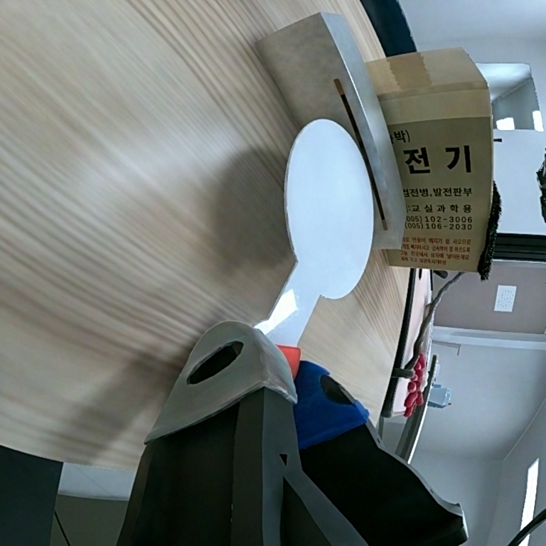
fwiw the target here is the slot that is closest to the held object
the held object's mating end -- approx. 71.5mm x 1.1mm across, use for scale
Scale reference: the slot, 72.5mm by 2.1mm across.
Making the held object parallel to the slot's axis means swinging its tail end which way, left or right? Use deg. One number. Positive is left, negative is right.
0
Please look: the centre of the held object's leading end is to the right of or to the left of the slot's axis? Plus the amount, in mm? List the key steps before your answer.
Leading end at (362, 160), slot at (367, 162)
Gap along the axis ≈ 2.7 mm
Pushed straight in, it lands at (363, 158)
Its miss has a component of 5.3 px left
Scale that way ≈ 2.03 px/mm
Offset = 5.3 / 2.03 = 2.6 mm
So: Left, 2.6 mm
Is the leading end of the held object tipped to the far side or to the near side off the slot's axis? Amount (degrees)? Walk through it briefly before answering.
Leading end at (362, 160)
50 mm back along its center line: (330, 234)
If it were straight, that would be at (334, 225)
The difference has a component of 10.6 px to the far side
At about 1.94 px/mm, that's 10.6 / 1.94 = 5.5 mm
Its tail end leans asin(5.5 / 50) = 6° that way, so its leading end points to the near side
So: Near side, 6°
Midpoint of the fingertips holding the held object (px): (262, 333)
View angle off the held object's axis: 36°
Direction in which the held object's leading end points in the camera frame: [0.44, -0.80, 0.41]
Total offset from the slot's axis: 3.1 mm
